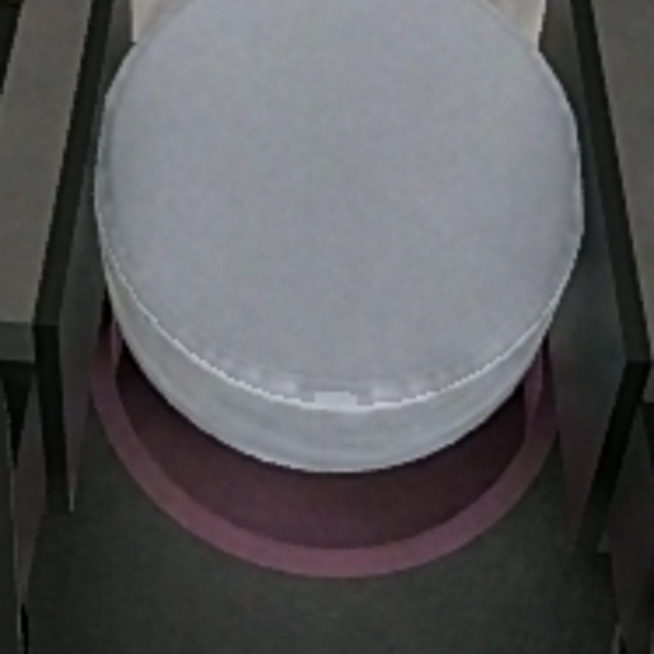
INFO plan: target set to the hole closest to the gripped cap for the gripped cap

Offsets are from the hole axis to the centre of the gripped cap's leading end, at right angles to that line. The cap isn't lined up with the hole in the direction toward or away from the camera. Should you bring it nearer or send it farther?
Farther
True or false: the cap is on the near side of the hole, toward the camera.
True
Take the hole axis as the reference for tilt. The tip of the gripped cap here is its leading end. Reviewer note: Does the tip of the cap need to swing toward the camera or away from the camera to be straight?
The tip needs to swing 10° toward the camera.
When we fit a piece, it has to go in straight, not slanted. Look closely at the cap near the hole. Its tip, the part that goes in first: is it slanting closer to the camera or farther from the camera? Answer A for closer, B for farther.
B
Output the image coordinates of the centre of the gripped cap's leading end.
(328, 244)
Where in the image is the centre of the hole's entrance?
(325, 332)
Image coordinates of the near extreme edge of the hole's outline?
(304, 547)
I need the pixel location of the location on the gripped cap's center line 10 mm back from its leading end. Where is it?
(334, 192)
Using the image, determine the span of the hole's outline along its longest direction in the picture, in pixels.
434
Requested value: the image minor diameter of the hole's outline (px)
392
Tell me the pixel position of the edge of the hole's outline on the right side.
(543, 361)
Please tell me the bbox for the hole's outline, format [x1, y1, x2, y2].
[110, 151, 541, 550]
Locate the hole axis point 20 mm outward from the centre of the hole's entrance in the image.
(339, 195)
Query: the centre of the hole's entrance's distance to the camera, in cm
15.1 cm
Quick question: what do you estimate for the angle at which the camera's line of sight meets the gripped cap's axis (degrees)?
22
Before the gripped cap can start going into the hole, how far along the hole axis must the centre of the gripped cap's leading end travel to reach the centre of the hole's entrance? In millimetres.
14.2 mm
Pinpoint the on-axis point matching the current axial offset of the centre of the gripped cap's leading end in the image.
(335, 238)
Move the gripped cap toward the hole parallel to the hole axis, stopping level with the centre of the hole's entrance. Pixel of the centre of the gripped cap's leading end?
(318, 338)
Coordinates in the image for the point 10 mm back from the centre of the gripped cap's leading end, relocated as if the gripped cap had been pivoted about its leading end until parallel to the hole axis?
(335, 170)
